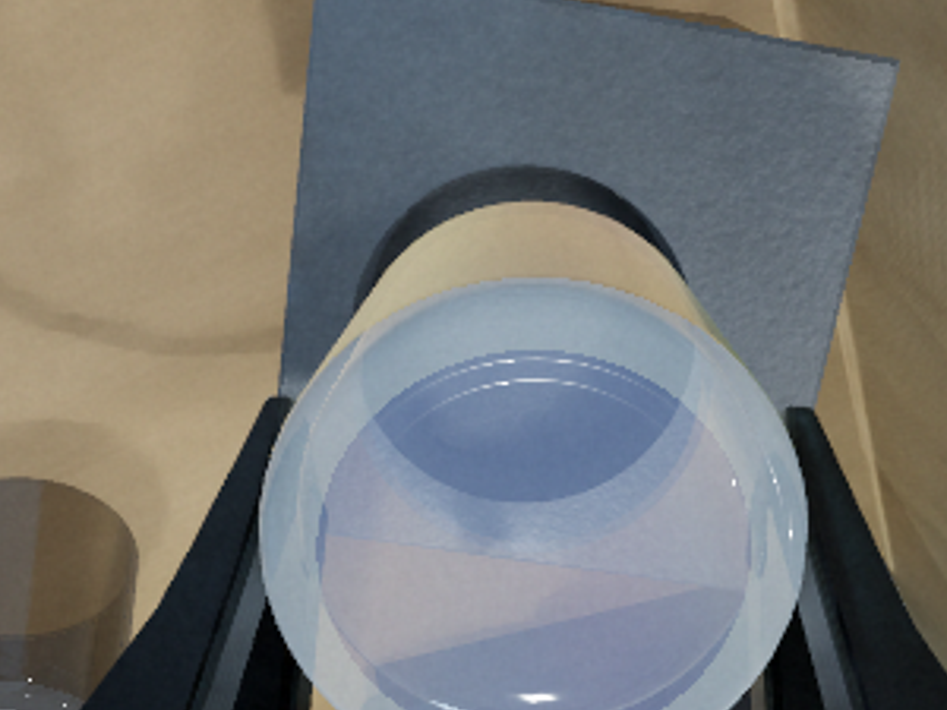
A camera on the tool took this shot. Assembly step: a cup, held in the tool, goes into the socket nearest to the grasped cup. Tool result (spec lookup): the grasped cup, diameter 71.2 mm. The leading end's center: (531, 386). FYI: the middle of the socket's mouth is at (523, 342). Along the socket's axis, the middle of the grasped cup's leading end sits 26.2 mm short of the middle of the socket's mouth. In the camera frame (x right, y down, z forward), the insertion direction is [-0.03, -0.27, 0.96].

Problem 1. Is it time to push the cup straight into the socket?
Not yet. Move the cup 0.0032 m toward the top of the picture. Then slide it straight in.

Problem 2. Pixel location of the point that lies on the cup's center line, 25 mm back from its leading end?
(532, 423)

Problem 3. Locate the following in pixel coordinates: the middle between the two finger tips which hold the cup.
(533, 429)

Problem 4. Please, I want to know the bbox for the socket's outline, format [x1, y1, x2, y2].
[351, 166, 694, 502]

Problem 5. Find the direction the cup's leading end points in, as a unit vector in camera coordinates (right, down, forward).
[-0.02, -0.28, 0.96]

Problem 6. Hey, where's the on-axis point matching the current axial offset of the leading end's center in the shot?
(524, 370)

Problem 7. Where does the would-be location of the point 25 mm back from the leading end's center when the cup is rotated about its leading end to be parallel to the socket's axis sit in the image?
(534, 422)

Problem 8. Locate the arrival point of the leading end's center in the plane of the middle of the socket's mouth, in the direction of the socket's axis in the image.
(529, 356)

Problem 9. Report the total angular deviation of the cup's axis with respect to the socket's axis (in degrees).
1
